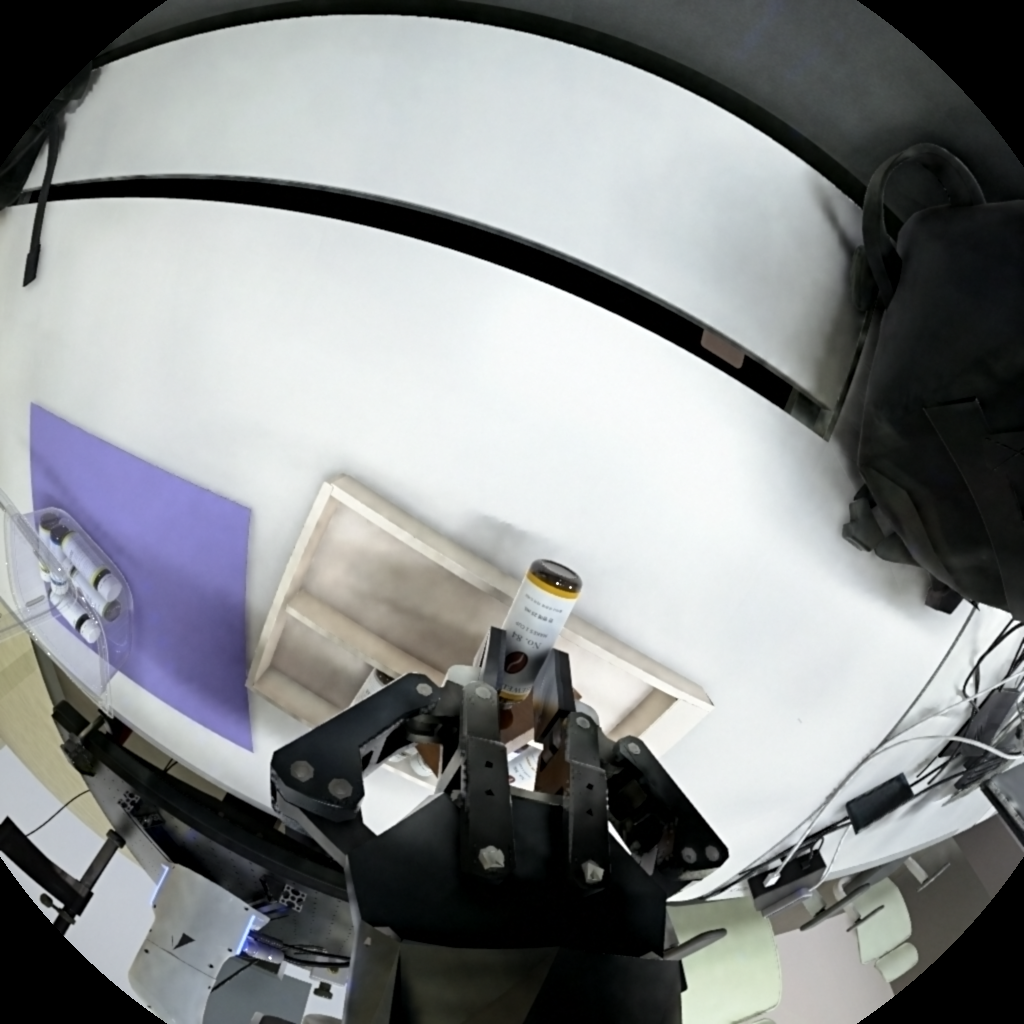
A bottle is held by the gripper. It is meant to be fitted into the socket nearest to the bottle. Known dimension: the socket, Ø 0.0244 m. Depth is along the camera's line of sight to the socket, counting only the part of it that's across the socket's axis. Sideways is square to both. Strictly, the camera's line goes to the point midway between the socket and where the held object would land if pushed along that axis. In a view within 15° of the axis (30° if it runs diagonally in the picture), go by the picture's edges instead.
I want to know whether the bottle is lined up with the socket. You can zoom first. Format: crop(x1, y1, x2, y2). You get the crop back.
crop(390, 540, 670, 820)
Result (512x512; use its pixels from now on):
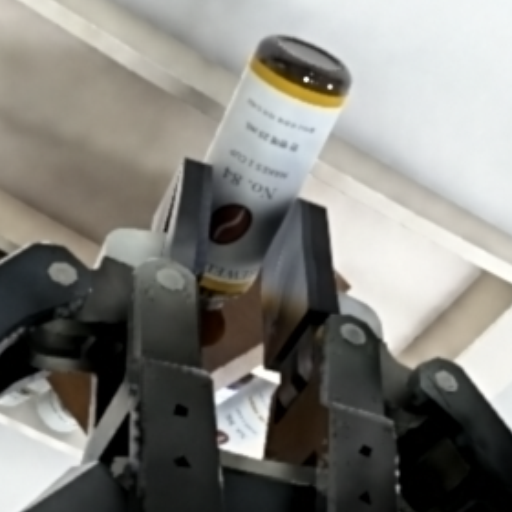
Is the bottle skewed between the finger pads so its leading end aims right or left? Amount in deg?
0°
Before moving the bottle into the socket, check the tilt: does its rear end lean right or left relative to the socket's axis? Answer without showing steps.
left
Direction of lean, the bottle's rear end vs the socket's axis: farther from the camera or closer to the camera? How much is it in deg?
farther, 1°
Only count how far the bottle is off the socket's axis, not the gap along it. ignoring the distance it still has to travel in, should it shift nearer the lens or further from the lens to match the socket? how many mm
further from the lens, 2.1 mm
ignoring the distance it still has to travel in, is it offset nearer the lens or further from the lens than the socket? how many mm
nearer the lens, 2.1 mm
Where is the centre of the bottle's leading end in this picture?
(195, 289)
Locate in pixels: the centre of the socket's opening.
(186, 309)
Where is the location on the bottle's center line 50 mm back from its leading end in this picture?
(276, 125)
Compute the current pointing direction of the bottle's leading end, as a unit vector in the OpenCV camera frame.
[-0.38, 0.91, 0.17]
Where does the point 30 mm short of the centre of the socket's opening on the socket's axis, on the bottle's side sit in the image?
(253, 238)
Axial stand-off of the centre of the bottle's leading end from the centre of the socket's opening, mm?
8.4 mm
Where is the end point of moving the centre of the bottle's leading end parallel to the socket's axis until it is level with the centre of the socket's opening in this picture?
(178, 307)
